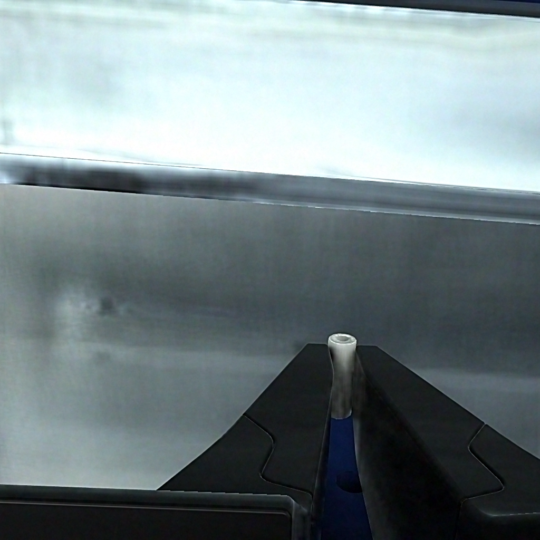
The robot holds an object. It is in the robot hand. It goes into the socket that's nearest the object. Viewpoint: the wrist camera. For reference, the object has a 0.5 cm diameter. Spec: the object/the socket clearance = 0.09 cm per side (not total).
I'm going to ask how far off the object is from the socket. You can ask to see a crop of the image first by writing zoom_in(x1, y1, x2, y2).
zoom_in(220, 310, 450, 540)
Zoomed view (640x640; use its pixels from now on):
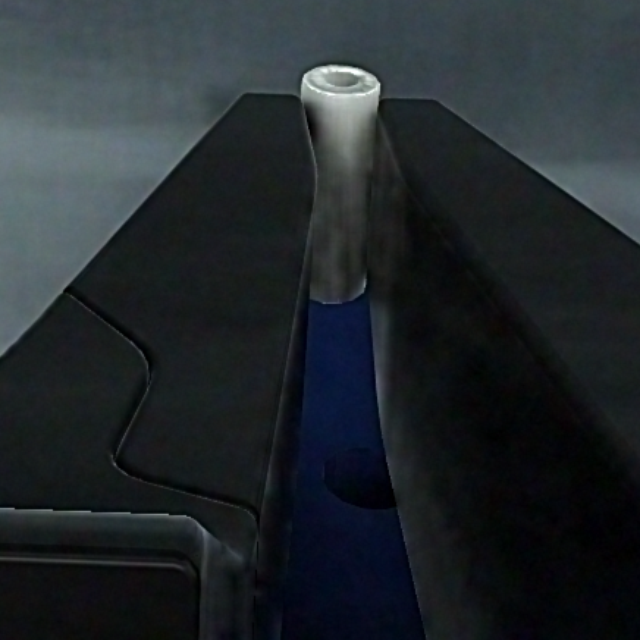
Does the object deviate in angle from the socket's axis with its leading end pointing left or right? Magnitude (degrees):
0 deg
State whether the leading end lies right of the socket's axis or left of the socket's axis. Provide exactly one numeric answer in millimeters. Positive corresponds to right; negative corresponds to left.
-3.7
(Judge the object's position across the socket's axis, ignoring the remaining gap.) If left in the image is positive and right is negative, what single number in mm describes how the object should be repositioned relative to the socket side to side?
-3.7 mm
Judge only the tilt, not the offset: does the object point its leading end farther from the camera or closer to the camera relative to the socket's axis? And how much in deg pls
farther, 1 deg
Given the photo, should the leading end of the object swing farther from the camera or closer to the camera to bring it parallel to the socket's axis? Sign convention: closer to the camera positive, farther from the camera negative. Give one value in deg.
1
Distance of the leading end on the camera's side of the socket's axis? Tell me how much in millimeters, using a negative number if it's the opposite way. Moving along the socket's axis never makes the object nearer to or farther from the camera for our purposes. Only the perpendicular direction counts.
2.5
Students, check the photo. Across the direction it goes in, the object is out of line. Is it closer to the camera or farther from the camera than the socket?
Closer
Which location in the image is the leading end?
(328, 284)
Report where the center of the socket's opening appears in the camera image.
(369, 477)
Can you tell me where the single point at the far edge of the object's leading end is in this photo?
(329, 265)
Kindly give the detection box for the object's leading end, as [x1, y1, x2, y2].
[291, 265, 365, 305]
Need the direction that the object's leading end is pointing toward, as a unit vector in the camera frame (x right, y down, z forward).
[-0.02, 0.95, 0.31]
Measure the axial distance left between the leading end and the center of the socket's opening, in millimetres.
16.6 mm
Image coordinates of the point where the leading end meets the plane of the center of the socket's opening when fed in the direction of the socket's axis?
(315, 494)
